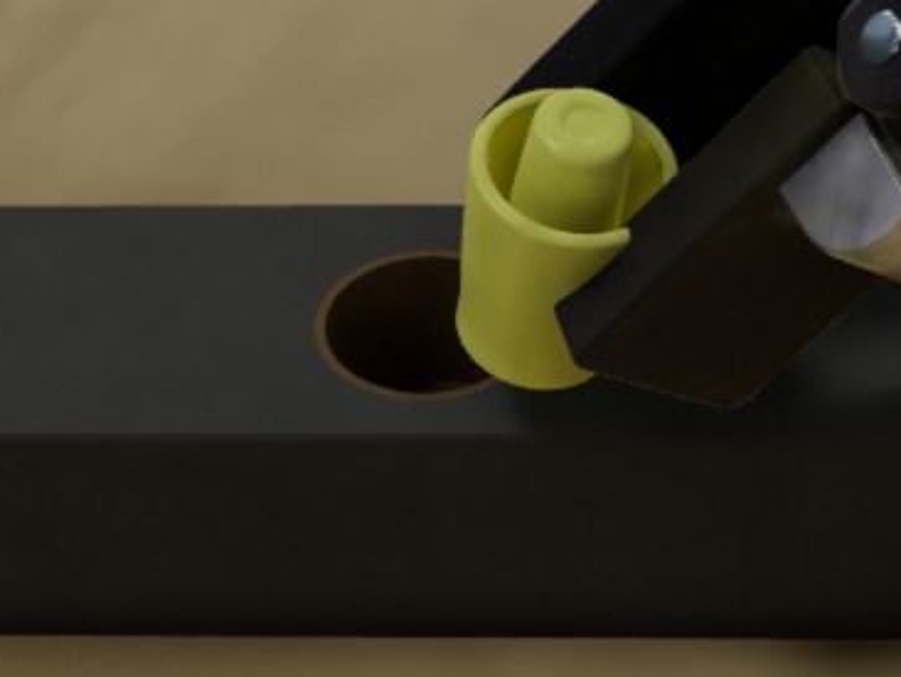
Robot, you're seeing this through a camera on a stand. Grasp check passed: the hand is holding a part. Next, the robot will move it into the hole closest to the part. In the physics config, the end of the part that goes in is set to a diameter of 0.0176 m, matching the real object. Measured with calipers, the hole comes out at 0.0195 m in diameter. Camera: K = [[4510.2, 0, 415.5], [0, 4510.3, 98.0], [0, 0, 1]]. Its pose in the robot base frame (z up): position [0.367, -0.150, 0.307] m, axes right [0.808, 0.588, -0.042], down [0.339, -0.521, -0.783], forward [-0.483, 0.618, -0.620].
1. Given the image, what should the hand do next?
Swing the part's back end 10° left and 10° to the far side, pivoting on its bottom. Shift the part 10 mm left and 11 mm to the far side. Then guide it straight in.
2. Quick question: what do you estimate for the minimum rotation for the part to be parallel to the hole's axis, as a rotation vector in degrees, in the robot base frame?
[-2, -14, 0]
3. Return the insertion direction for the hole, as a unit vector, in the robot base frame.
[0.00, 0.00, -1.00]
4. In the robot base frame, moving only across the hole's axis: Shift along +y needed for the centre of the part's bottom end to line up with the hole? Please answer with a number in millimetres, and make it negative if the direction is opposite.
3
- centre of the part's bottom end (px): [536, 326]
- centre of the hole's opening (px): [427, 323]
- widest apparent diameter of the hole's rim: 206 px
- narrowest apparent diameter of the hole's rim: 135 px
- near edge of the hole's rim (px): [429, 393]
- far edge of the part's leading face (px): [535, 264]
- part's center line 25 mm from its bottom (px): [580, 146]
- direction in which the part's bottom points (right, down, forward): [-0.13, 0.66, 0.73]
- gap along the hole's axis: 9 mm
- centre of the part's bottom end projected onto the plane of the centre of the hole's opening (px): [538, 399]
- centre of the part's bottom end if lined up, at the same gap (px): [424, 251]
